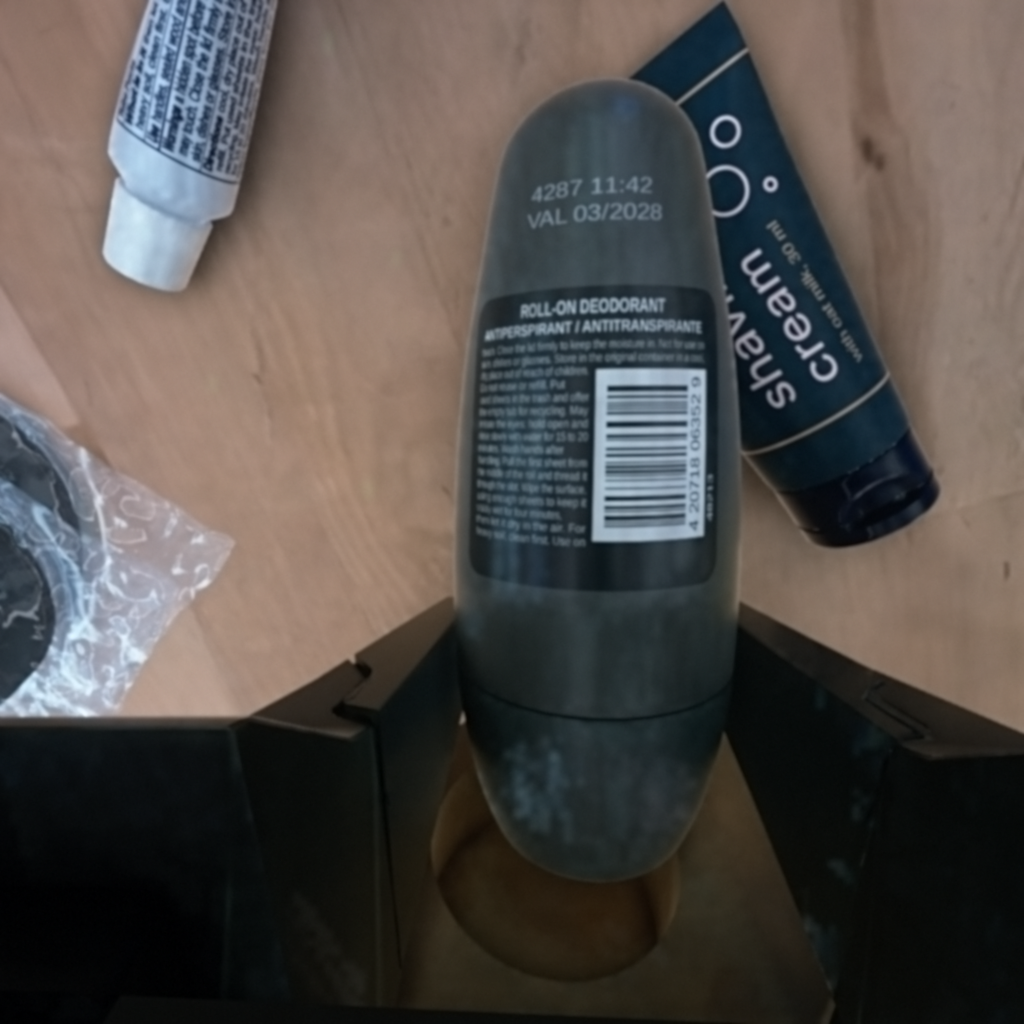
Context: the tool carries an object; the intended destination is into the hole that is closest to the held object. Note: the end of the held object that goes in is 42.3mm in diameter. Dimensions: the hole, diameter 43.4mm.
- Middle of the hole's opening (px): [554, 840]
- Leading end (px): [588, 815]
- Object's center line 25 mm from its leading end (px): [590, 680]
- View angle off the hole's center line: 38 degrees
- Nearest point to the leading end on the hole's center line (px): [558, 815]
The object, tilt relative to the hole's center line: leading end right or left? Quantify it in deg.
Right, 8 degrees
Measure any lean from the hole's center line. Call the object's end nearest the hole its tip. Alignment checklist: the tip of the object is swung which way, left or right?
right
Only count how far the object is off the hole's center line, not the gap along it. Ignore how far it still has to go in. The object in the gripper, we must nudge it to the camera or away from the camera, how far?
To the camera, 2 mm.
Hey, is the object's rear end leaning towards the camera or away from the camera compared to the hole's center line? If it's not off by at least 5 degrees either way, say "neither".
Away
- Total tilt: 15 degrees
